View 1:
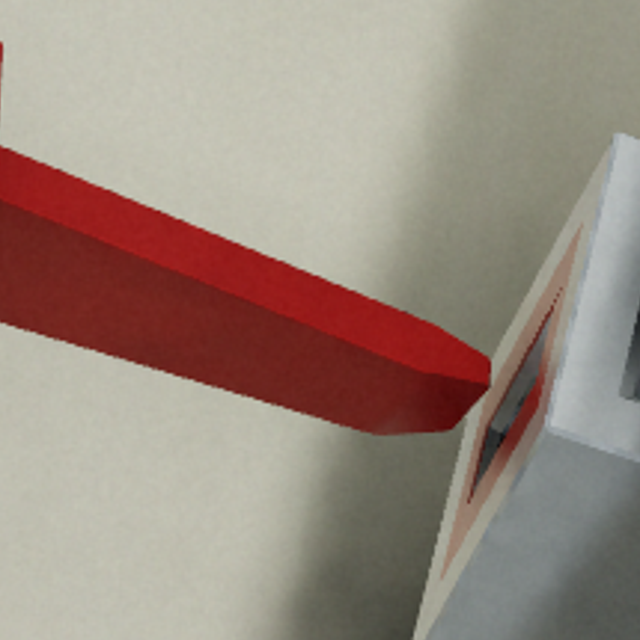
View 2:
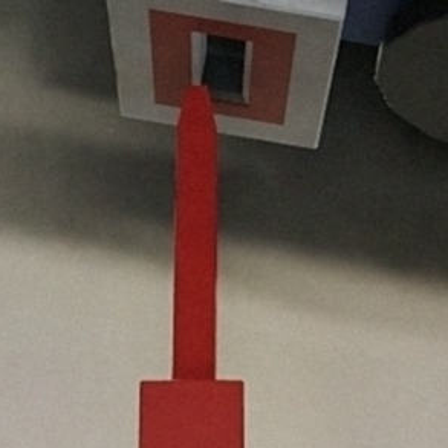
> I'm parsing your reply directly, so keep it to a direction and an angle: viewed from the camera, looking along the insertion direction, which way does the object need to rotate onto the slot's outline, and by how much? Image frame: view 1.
clockwise 2.8°
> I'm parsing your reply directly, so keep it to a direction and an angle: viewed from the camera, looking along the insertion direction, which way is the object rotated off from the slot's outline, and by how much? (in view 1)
counterclockwise 2.8°
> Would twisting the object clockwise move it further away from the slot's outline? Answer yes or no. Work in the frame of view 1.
No
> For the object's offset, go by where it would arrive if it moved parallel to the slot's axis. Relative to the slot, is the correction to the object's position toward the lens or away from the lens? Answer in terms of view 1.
Toward the lens
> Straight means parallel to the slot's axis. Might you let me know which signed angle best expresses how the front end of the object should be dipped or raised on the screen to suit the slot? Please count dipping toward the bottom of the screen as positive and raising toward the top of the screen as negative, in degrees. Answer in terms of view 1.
+1.6°
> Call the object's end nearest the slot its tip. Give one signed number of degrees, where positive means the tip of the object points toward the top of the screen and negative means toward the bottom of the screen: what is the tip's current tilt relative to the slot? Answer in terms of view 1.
1.6
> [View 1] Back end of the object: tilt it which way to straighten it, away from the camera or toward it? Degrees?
Away from the camera, 14.6°
